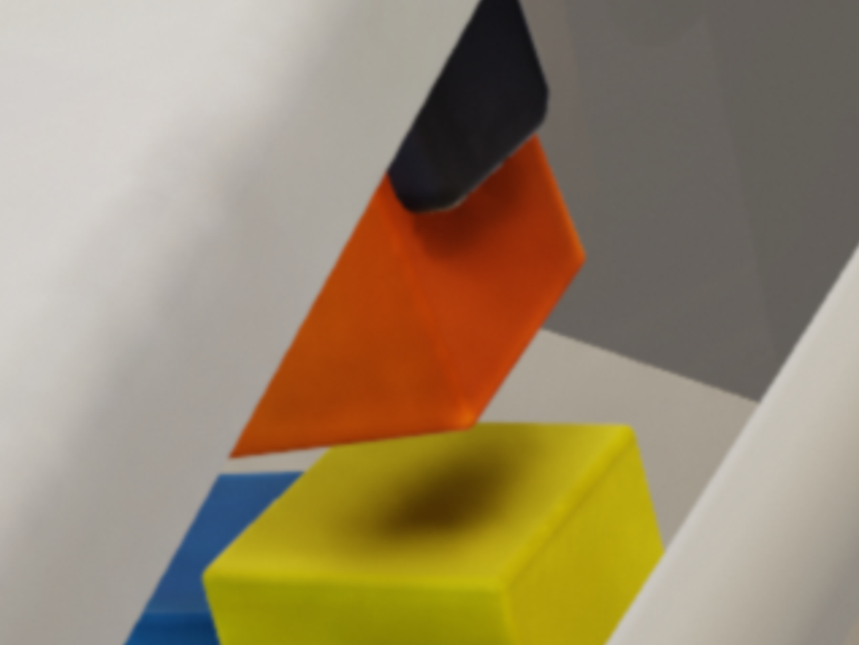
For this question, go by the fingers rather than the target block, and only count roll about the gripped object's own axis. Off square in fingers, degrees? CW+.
-5°

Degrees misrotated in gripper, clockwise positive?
-5°

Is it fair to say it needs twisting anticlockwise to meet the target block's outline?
No

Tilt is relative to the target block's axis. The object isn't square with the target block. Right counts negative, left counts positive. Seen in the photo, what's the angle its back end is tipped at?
7°
